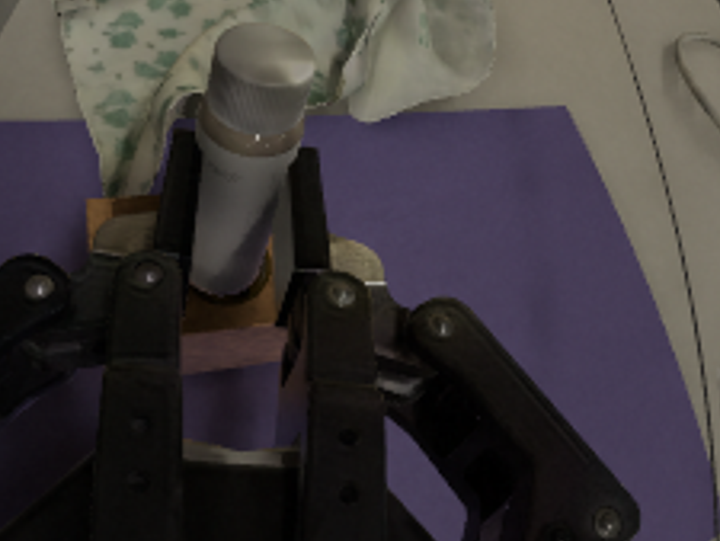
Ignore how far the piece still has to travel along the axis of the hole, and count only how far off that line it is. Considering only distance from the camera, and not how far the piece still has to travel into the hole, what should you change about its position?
Move it farther from the camera

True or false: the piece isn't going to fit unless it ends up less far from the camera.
False

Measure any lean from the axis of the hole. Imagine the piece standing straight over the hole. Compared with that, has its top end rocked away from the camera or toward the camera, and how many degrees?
Away from the camera, 9 degrees.

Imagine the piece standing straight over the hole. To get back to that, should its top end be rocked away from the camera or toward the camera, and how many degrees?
Toward the camera, 9 degrees.

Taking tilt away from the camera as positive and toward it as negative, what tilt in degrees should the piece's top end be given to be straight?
-9°

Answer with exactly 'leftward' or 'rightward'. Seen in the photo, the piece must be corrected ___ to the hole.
rightward

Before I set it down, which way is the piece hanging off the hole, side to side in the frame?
Left
